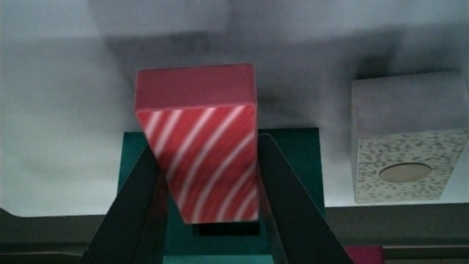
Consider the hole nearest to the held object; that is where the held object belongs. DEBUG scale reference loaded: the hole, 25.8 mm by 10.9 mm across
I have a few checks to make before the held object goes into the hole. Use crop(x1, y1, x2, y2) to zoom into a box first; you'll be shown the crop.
crop(130, 44, 350, 264)
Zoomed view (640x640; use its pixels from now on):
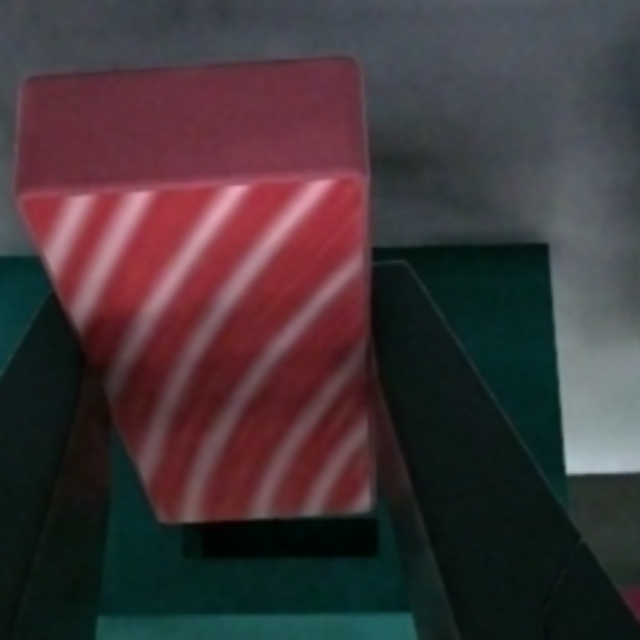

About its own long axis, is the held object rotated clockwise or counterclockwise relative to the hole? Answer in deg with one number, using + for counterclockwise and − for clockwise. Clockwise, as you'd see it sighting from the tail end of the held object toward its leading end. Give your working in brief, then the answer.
Across its leading end, its midline runs from (158, 483) to (374, 471)
Matched to the hole, that would run from (158, 478) to (374, 476)
So it's rolled about 3° counterclockwise
So: 3

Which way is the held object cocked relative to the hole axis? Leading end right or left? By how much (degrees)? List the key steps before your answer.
Leading end at (265, 477)
50 mm back along its center line: (223, 282)
If it were straight, that would be at (213, 293)
The difference has a component of 12.0 px right
At about 11.72 px/mm, that's 12.0 / 11.72 = 1.0 mm
Its tail end leans asin(1.0 / 50) = 1° that way, so its leading end points left
So: 1 degree left

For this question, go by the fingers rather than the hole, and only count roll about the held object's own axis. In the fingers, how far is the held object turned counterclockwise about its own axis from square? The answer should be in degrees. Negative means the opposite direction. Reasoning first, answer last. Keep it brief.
Across its leading end, its midline runs from (158, 483) to (374, 471)
Square in the fingers, that would run from (158, 486) to (373, 468)
So it's rolled about 1° clockwise
So: -1

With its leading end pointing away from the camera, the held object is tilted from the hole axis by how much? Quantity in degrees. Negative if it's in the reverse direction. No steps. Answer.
-1

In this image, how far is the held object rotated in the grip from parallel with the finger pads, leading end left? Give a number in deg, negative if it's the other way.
-1

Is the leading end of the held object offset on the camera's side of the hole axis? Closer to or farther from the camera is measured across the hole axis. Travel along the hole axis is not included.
yes

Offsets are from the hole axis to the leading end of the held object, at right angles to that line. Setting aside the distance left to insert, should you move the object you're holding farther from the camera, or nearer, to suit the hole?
Farther

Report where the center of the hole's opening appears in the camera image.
(280, 516)

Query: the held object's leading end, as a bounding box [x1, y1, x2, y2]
[158, 429, 376, 526]

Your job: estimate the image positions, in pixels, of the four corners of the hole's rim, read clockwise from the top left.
(185, 478), (376, 475), (378, 556), (181, 558)

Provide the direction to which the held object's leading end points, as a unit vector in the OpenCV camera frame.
[0.05, 0.47, 0.88]

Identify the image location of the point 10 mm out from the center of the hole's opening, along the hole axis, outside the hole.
(273, 493)

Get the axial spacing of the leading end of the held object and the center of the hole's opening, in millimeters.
26.3

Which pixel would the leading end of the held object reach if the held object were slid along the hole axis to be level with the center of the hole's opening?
(283, 540)

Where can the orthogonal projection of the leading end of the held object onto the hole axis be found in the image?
(262, 451)
